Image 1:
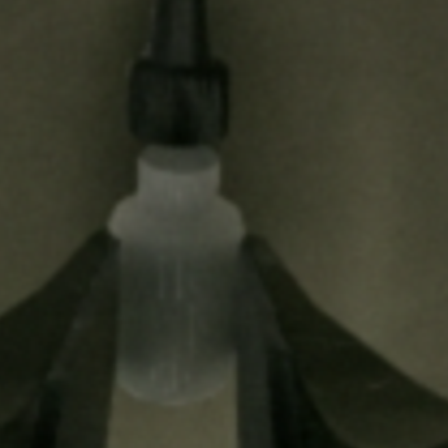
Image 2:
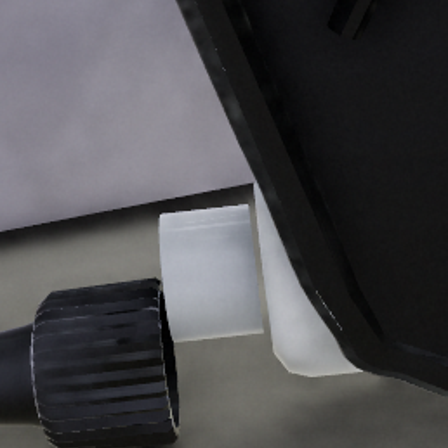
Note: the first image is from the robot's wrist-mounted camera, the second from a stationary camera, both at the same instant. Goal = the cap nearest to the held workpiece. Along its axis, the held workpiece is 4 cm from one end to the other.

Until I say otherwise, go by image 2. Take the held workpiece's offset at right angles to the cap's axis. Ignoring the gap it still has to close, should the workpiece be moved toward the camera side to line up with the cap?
No

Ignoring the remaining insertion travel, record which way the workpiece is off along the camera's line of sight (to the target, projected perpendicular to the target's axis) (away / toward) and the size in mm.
Toward, 3.2 mm

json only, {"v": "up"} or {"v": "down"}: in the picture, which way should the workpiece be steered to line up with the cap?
{"v": "down"}
